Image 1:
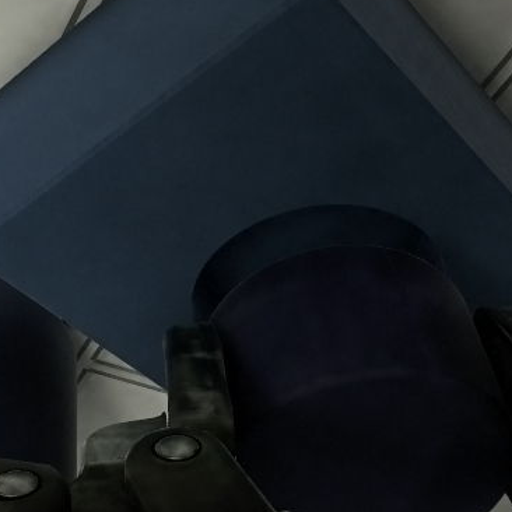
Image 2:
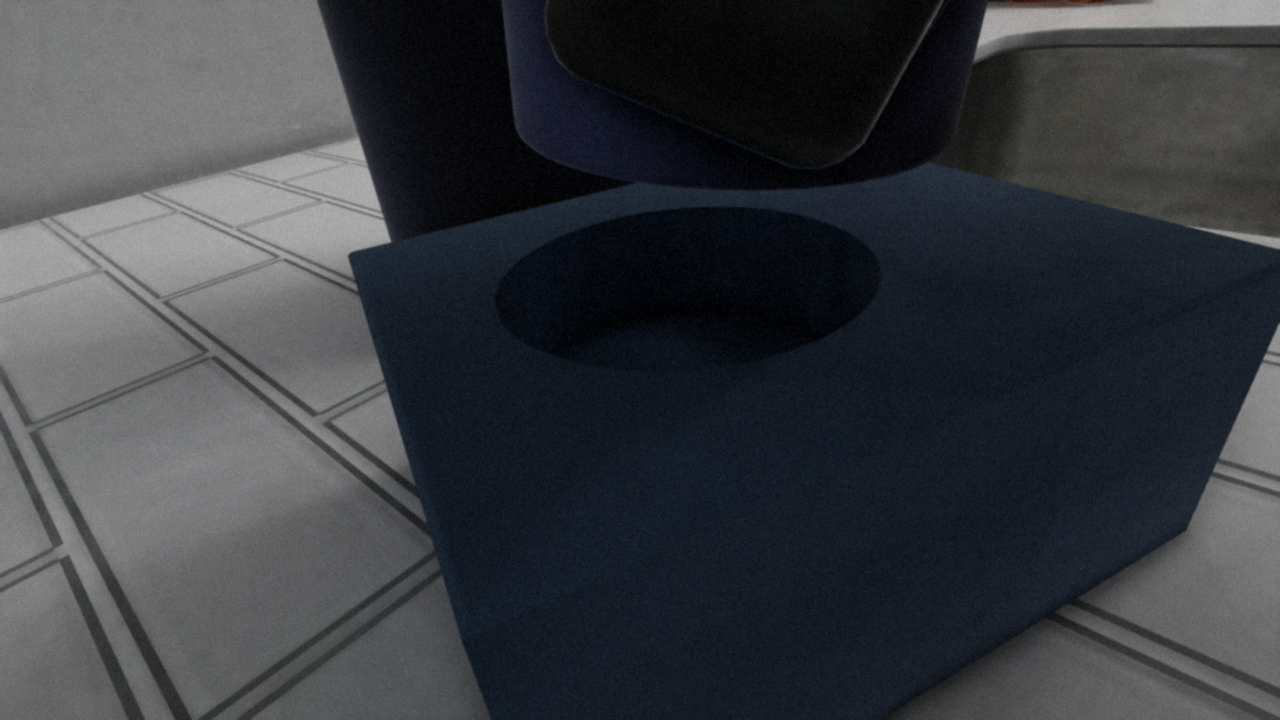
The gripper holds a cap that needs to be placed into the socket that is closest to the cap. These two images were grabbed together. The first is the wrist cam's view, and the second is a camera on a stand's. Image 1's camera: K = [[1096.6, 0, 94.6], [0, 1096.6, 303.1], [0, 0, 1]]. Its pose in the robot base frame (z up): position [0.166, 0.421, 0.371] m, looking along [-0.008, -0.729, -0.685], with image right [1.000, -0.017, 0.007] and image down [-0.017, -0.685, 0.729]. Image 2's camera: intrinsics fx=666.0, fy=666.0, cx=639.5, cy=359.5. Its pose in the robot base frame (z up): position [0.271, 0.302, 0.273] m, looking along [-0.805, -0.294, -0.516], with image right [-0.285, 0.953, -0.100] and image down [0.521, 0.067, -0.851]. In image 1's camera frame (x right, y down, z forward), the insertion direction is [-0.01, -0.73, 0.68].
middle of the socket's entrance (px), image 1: (317, 298)
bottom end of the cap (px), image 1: (332, 346)
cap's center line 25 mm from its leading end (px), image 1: (362, 468)
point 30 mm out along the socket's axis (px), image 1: (345, 440)
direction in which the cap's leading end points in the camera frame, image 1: [-0.01, -0.66, 0.75]
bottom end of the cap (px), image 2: (727, 125)
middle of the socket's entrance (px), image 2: (682, 269)
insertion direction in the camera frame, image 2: [0.10, 0.85, 0.52]
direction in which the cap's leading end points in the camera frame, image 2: [0.01, 0.84, 0.54]
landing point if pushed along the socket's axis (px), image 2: (731, 268)
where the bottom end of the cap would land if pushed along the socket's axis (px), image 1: (317, 275)
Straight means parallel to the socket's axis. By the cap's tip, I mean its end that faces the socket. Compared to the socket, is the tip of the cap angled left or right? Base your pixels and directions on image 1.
Left.
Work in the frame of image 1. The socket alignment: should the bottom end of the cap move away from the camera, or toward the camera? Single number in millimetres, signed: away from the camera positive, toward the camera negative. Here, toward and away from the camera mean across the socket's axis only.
+6
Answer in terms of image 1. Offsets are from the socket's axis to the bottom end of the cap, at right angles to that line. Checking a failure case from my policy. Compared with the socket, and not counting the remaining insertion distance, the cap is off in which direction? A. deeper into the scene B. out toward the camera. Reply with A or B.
B
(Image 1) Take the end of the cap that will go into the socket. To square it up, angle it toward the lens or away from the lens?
Toward the lens
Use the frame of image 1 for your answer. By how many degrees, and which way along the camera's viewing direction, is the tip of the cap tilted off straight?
5° away from the camera
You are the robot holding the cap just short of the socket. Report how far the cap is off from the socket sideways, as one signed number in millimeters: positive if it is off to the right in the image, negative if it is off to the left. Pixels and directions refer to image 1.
+1 mm
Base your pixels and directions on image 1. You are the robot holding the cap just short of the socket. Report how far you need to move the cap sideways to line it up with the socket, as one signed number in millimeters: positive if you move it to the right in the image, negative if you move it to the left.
-1 mm
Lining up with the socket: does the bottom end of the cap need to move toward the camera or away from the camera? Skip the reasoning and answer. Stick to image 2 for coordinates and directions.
away
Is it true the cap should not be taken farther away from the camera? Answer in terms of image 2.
No
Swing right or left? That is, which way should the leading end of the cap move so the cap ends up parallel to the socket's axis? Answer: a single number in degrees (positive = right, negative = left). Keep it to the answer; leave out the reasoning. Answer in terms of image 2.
+5
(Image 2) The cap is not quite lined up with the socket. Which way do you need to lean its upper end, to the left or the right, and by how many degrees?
To the left, 5°
